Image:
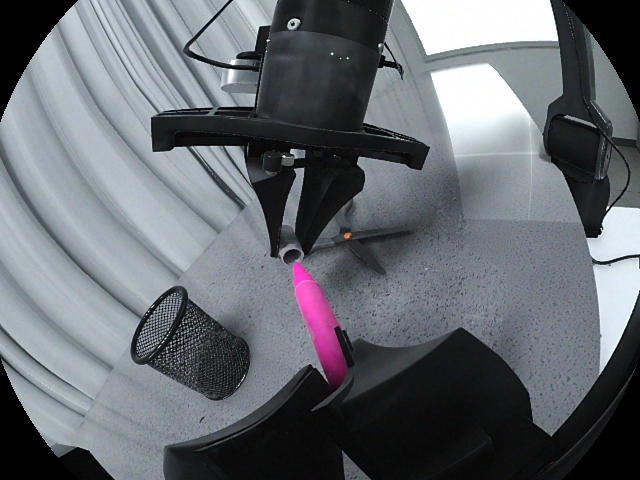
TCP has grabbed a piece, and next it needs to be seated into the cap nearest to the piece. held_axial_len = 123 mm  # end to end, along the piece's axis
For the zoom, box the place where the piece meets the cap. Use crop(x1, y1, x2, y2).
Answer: crop(250, 220, 350, 320)
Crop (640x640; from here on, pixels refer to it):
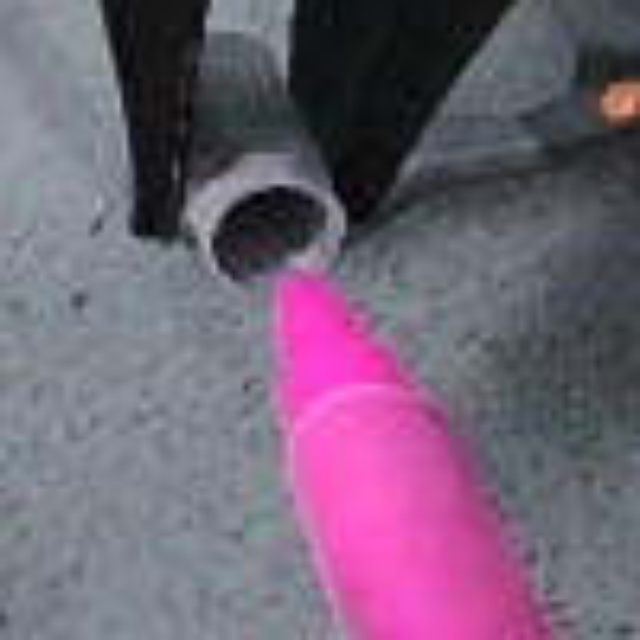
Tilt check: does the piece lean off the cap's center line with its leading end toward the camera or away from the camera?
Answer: Toward
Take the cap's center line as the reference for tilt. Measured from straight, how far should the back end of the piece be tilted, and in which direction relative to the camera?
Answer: 2°, toward the camera
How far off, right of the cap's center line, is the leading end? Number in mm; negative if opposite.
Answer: 0.6
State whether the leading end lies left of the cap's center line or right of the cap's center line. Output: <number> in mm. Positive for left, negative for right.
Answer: -0.6
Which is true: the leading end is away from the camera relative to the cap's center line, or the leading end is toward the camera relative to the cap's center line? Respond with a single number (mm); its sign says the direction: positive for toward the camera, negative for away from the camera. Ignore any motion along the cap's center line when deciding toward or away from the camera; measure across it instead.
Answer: -2.2
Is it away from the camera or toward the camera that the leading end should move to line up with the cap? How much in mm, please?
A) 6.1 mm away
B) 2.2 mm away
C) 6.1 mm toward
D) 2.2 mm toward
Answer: D
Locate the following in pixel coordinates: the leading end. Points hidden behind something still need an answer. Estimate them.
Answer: (293, 275)
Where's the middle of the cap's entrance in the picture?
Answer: (272, 238)
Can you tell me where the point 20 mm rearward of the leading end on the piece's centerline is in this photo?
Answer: (347, 407)
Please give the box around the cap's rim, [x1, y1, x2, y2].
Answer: [211, 186, 332, 289]
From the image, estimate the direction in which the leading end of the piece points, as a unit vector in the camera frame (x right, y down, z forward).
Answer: [-0.32, -0.52, 0.79]
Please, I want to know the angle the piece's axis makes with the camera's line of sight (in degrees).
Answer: 40°
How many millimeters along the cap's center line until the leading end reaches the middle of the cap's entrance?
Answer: 4.0 mm
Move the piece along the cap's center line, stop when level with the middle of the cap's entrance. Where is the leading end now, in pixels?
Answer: (284, 253)
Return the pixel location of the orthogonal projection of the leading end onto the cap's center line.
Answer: (281, 261)
